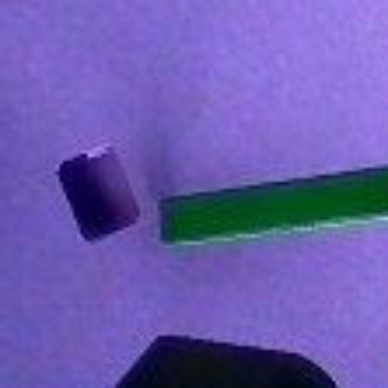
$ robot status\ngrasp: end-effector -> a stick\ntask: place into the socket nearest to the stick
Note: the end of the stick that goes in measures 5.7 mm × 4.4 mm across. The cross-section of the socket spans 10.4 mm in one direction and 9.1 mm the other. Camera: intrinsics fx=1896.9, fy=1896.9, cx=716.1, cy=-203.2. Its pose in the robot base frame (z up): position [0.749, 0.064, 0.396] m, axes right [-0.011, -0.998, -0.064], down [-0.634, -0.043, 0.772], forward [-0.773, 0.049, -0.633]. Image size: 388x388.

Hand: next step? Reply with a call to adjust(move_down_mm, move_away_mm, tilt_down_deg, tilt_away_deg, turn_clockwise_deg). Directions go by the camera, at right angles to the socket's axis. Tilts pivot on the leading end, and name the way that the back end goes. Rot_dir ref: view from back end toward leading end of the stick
adjust(-6.4, -6.6, -8, 2, -19)
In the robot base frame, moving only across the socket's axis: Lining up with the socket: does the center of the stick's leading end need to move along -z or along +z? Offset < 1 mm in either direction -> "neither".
neither
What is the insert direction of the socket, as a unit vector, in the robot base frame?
[-0.60, 0.80, 0.00]
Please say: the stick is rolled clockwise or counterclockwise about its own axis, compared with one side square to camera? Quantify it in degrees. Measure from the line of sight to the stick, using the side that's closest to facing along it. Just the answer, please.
3.8° clockwise
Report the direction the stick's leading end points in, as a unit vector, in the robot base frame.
[-0.55, 0.83, -0.13]
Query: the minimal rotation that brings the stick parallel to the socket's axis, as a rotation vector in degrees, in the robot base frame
[6, 4, 4]
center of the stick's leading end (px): [173, 221]
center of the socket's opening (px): [99, 193]
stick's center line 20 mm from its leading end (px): [285, 205]
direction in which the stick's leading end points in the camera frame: [-0.81, 0.21, 0.54]
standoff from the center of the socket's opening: 3.0 mm
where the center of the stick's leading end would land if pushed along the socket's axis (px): [157, 227]
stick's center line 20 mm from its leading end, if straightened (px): [282, 181]
